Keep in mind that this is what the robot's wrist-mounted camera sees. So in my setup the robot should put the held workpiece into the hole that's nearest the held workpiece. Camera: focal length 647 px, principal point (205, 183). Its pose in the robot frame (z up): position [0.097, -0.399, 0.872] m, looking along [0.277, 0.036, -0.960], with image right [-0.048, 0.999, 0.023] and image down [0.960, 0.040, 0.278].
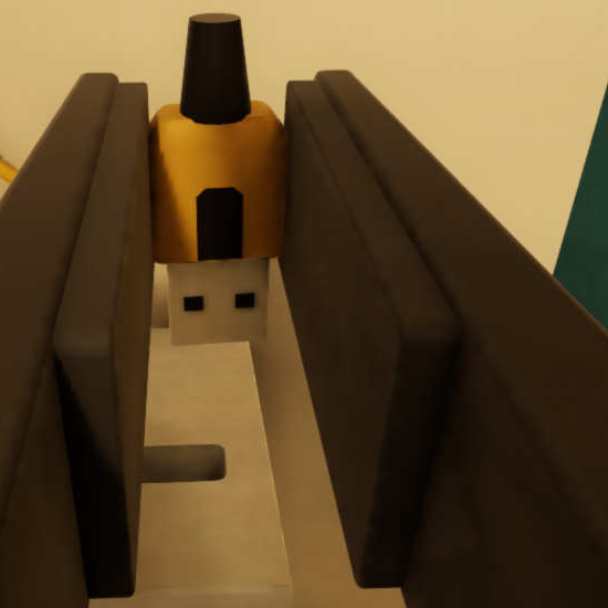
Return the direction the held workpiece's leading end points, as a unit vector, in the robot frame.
[0.99, 0.07, -0.15]
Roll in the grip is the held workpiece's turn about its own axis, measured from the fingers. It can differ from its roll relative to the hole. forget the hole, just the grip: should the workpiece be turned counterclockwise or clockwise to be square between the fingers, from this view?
clockwise
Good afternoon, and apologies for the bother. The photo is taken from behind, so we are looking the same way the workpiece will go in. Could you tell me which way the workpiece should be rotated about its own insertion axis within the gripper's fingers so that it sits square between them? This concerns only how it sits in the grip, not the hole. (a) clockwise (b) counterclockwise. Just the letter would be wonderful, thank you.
a
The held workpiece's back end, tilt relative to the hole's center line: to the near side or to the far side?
Near side
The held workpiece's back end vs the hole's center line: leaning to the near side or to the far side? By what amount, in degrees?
9° to the near side
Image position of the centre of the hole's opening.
(173, 463)
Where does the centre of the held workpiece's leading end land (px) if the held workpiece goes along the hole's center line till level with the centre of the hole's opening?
(220, 551)
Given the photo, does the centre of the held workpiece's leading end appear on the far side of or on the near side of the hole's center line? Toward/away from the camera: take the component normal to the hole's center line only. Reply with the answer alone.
Near side
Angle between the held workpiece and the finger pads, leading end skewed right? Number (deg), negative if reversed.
+1
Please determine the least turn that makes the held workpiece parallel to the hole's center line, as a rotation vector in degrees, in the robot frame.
[1, -9, 0]
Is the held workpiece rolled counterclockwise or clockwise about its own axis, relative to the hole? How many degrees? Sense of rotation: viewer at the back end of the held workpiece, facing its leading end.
3° counterclockwise
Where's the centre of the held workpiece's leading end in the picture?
(217, 332)
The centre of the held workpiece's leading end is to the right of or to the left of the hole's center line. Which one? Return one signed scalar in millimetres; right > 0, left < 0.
+7
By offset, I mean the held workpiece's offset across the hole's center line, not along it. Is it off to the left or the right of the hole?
right
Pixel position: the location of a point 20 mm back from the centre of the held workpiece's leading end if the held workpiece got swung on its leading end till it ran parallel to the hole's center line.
(215, 179)
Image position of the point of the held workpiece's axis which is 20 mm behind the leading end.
(216, 188)
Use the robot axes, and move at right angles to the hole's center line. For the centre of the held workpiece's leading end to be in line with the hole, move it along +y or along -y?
-y
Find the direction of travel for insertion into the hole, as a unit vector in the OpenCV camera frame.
[0.02, 0.96, 0.28]
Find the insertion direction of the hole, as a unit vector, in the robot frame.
[1.00, 0.06, 0.00]
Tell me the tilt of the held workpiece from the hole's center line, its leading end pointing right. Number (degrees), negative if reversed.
0
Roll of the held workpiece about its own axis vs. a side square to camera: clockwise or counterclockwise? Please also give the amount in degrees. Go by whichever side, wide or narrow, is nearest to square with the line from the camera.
5° counterclockwise
